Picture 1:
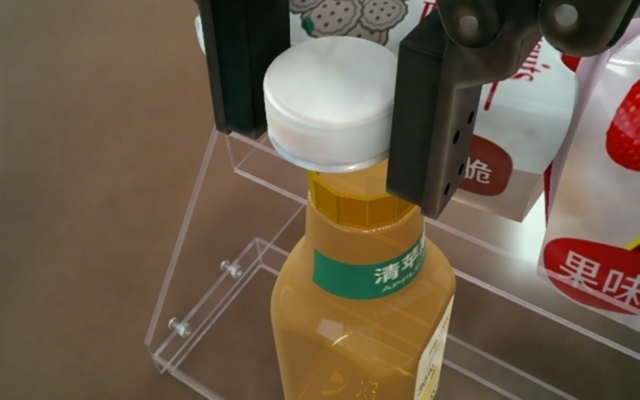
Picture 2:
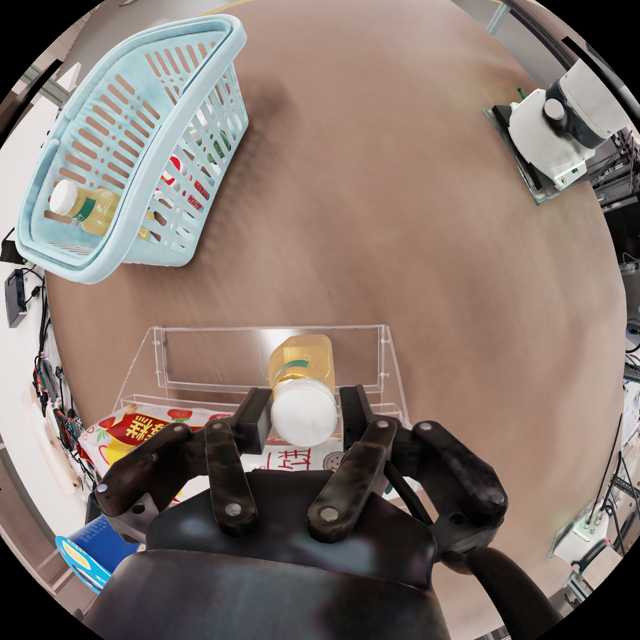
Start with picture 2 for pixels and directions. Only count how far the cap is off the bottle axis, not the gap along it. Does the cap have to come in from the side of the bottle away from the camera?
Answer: No
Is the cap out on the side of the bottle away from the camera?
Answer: No
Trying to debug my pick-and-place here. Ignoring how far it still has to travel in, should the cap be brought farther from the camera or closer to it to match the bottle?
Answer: Farther
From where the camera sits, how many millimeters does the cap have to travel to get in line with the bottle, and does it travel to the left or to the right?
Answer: 9 mm, to the left
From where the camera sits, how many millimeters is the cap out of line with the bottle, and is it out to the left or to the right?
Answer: 9 mm, to the right
